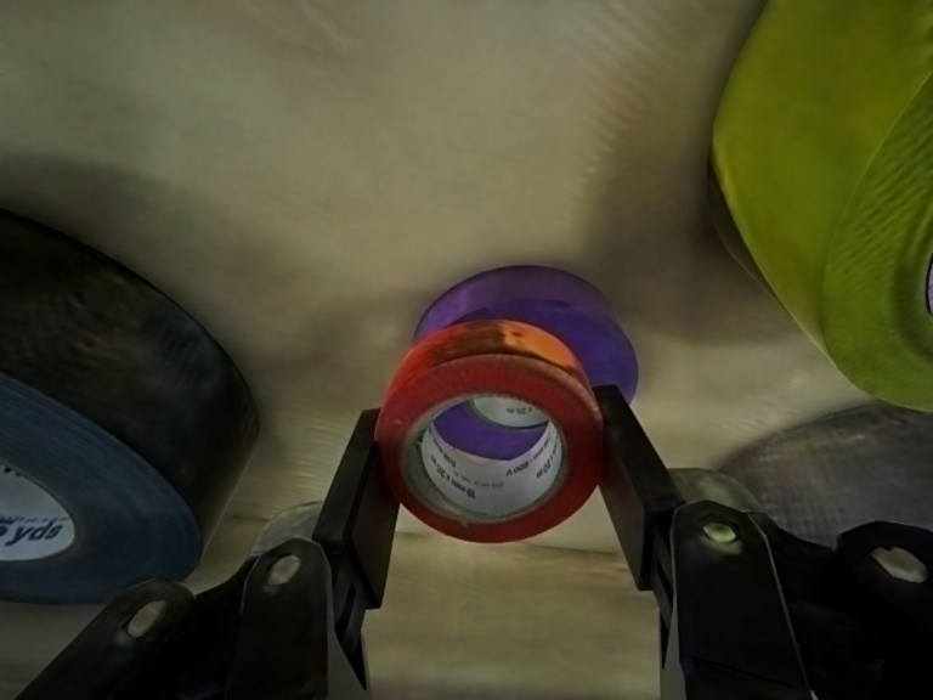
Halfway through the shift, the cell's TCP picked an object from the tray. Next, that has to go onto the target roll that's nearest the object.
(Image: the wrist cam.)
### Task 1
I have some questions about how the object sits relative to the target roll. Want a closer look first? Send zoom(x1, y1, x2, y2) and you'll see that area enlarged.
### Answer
zoom(240, 0, 790, 550)
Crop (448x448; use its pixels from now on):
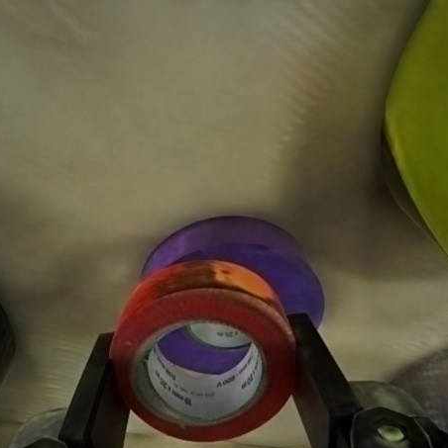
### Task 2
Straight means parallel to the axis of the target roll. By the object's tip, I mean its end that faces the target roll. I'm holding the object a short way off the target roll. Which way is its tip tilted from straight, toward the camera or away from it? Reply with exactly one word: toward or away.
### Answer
away
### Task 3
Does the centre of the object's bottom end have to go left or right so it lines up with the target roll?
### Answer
right
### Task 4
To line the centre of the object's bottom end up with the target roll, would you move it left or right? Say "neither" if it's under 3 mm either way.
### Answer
right
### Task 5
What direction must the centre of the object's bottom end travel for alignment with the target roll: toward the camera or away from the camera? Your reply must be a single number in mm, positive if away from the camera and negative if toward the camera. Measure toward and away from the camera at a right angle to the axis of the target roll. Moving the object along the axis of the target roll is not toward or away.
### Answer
20.1
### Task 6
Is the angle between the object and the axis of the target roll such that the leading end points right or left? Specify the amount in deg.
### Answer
left, 1°
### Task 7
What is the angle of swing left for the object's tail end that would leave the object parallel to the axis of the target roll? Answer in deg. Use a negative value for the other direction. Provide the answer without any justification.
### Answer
1
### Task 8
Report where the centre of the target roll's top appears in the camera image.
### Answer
(230, 321)
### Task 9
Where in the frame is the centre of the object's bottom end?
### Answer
(203, 336)
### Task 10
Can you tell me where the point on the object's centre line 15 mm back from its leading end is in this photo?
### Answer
(205, 369)
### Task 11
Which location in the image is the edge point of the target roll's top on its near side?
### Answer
(225, 243)
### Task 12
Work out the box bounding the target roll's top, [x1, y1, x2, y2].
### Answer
[137, 243, 325, 376]
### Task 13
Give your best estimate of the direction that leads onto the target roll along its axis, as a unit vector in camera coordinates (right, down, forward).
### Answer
[0.00, -0.65, 0.76]
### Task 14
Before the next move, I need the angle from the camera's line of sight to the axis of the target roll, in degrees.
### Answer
47°
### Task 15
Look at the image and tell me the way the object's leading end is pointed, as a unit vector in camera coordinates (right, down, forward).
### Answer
[0.02, -0.45, 0.89]
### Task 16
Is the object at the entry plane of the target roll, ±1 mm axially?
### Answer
no
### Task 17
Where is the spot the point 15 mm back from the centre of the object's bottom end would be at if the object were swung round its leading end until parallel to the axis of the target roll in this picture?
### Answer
(205, 377)
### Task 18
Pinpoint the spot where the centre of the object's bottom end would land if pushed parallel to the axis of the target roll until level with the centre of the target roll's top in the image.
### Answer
(200, 285)
